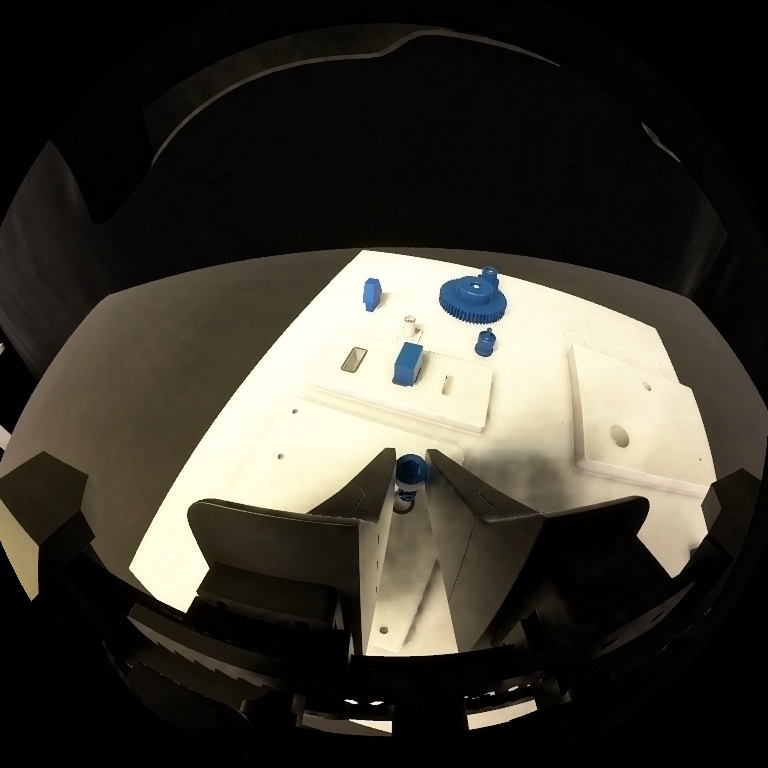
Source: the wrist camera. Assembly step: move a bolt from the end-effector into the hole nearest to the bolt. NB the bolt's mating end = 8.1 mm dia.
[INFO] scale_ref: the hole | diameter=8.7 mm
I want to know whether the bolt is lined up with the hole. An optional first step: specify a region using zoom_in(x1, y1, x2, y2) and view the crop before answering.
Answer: zoom_in(370, 430, 470, 530)
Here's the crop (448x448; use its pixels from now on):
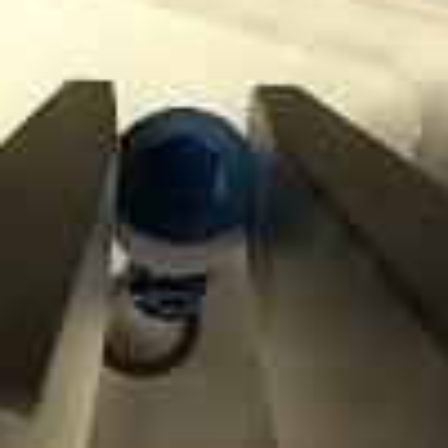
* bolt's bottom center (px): (166, 282)
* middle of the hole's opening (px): (142, 322)
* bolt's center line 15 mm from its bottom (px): (174, 230)
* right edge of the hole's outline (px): (183, 327)
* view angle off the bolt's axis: 19°
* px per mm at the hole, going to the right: 9.3
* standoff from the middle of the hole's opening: 10.9 mm
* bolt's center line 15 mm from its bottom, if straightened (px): (174, 233)
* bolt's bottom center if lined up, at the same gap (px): (145, 294)
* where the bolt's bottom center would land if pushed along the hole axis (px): (162, 312)

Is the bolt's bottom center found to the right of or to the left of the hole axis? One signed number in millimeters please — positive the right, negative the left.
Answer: 1.9

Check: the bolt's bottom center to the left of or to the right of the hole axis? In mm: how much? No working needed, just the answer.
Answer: 1.9 mm right

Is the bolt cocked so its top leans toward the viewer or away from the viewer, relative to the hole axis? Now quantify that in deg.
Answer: 1° away

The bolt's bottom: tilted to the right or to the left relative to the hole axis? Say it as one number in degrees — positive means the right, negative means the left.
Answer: 0

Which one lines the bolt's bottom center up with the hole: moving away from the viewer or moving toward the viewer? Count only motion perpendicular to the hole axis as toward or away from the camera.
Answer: toward

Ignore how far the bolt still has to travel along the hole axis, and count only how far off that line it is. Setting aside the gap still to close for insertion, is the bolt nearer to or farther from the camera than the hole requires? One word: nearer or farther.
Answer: farther
